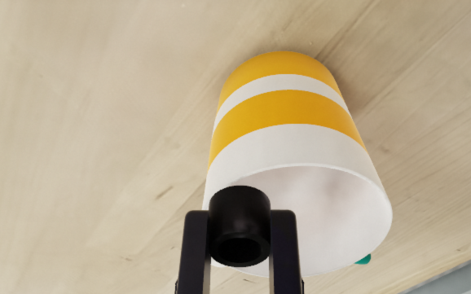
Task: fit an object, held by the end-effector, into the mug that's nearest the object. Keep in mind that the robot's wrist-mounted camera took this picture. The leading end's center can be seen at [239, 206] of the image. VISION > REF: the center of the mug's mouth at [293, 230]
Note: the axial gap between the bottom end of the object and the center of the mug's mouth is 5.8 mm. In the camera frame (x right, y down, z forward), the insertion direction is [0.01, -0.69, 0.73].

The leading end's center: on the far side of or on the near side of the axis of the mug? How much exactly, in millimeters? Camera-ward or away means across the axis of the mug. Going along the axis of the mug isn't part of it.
near side, 23.4 mm

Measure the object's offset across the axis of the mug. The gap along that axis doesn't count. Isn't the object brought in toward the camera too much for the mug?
Yes
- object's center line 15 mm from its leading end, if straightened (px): [239, 245]
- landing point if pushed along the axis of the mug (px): [239, 193]
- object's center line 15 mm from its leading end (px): [239, 244]
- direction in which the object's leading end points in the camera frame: [0.02, -0.68, 0.74]
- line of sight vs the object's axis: 49°

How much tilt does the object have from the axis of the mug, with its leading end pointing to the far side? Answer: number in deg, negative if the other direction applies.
1

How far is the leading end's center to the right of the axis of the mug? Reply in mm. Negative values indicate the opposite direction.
-18.3
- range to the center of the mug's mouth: 14.1 cm
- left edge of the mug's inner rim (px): [203, 236]
